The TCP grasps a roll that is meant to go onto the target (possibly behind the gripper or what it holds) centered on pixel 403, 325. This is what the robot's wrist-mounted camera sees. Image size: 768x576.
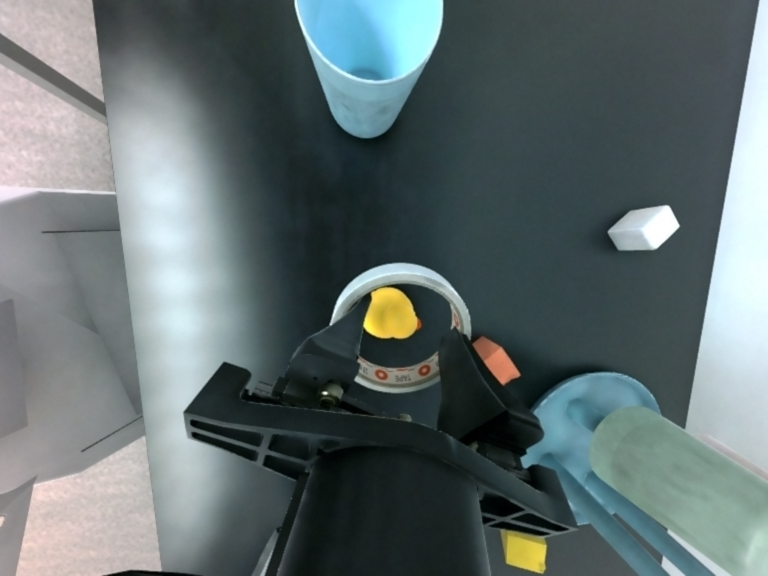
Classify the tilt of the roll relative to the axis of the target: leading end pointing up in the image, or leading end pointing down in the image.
Up
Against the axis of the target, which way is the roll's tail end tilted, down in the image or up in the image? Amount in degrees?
17 degrees down
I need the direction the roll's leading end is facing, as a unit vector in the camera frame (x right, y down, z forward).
[-0.04, -0.40, 0.92]
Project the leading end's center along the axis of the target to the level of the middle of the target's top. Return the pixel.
(393, 318)
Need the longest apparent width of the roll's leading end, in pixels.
129
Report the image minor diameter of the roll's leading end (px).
110
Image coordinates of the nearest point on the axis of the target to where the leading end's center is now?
(408, 331)
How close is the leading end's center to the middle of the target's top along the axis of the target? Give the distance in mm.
17.2 mm
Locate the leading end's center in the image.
(398, 324)
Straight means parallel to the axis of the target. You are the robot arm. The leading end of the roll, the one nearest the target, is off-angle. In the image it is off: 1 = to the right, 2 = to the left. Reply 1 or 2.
1
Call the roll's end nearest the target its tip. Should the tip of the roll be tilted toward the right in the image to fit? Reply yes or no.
no
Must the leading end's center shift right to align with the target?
Yes
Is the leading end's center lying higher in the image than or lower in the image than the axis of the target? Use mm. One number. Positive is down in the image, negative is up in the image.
-5.4
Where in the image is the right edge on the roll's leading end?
(461, 325)
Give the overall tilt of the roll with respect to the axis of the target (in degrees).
17
